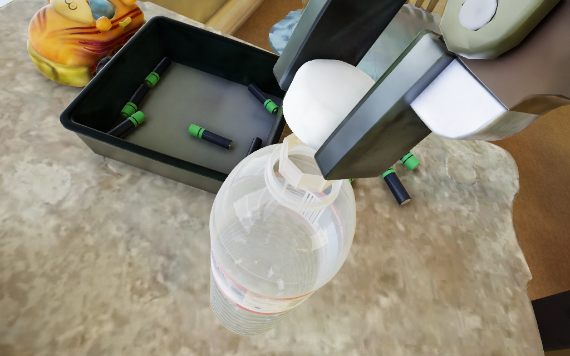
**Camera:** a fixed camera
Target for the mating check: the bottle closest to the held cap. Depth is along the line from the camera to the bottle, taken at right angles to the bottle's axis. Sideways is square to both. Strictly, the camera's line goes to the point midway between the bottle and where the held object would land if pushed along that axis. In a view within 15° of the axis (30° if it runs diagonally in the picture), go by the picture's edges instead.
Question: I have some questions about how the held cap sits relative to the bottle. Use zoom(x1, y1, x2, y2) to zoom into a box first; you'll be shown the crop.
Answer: zoom(260, 70, 430, 240)
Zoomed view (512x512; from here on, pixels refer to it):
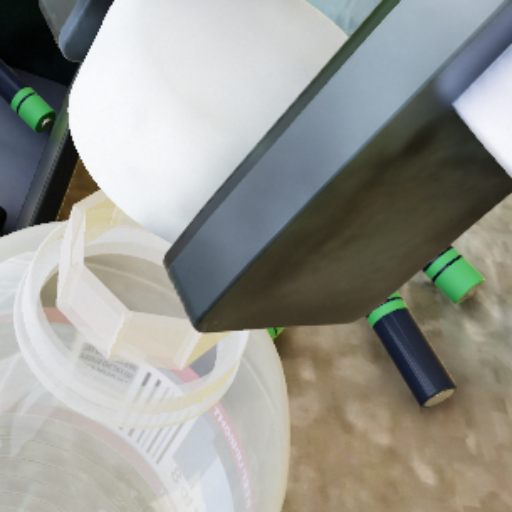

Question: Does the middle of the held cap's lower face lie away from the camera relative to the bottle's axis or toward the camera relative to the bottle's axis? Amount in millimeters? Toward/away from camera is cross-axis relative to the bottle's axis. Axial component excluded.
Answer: 1.8 mm toward

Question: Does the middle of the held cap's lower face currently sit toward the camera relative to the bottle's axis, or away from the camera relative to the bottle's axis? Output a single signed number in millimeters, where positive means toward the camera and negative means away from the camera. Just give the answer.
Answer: 1.8

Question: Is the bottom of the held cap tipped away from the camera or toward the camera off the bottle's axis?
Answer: toward

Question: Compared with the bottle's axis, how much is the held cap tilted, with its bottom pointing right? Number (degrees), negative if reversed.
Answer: -6

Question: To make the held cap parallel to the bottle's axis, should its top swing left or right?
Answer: left

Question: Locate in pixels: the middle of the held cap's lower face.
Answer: (205,148)

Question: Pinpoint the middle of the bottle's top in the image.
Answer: (162,250)

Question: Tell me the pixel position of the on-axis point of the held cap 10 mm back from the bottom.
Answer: (255,67)

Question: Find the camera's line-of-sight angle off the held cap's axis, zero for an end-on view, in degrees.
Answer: 52

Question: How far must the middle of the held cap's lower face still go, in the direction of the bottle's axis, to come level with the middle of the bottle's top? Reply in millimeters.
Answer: 17.6 mm

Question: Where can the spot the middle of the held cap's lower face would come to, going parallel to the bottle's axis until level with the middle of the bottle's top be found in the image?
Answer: (154,260)
